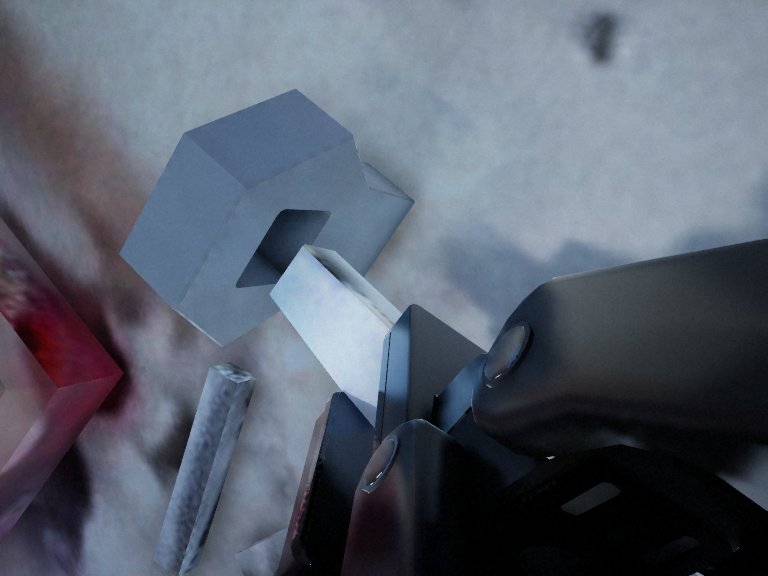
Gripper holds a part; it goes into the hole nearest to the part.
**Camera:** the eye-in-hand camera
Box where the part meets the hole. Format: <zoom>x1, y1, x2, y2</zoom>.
<zoom>150, 120, 450, 420</zoom>
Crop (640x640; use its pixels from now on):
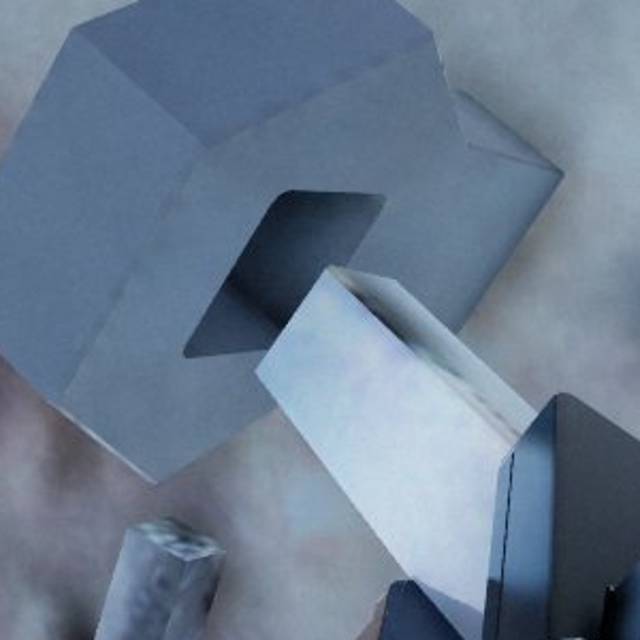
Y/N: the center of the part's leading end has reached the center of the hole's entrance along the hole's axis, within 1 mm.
No
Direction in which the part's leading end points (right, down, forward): [-0.64, -0.67, 0.37]
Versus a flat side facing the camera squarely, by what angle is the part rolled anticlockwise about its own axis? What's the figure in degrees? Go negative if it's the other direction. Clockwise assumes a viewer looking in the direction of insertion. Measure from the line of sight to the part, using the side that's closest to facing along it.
+20
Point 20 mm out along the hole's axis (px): (455, 426)
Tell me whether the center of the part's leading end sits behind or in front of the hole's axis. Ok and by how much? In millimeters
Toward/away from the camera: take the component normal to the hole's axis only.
In front, 3.2 mm
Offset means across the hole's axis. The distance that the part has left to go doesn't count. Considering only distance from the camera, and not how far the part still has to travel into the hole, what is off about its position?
It is too close to the camera
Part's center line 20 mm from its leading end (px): (481, 495)
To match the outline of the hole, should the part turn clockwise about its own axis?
No
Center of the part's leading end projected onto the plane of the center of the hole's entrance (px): (268, 270)
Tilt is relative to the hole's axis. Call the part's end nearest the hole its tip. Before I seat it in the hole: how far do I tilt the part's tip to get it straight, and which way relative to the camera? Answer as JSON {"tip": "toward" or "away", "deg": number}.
{"tip": "toward", "deg": 3}
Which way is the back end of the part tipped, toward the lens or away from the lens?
Toward the lens
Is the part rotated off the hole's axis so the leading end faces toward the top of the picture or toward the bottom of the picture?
Up
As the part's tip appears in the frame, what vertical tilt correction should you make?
Tip tilted down
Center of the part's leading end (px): (323, 321)
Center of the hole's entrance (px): (287, 274)
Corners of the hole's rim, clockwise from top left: (279, 189), (391, 194), (294, 346), (176, 360)
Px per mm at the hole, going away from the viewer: 5.2
